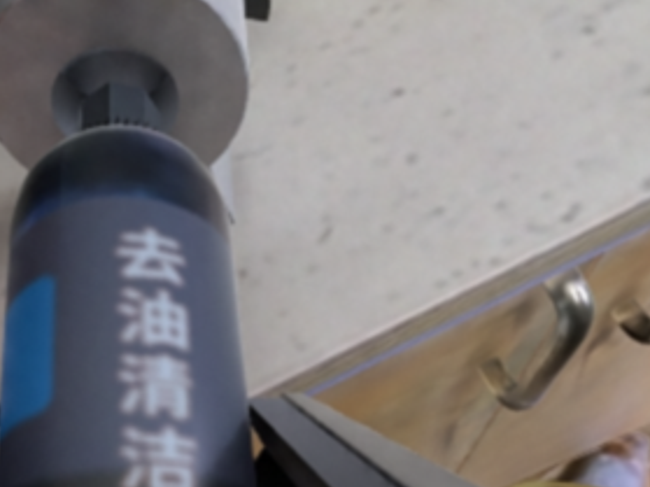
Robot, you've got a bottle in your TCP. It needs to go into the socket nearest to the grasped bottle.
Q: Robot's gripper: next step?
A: Tilt the bottle's back end 4° to the far side, pivoting on its leading end. Move the bottle 0.8 mm left. Then push it straight in.
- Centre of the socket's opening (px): [115, 106]
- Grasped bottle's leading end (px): [118, 121]
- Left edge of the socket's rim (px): [50, 105]
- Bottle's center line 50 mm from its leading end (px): [121, 289]
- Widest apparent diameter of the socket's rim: 129 px
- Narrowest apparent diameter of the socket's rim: 110 px
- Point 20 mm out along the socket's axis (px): [115, 172]
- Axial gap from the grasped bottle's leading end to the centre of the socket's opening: 4.8 mm
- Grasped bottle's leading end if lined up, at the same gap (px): [115, 122]
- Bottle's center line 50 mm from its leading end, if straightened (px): [120, 299]
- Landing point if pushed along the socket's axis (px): [118, 105]
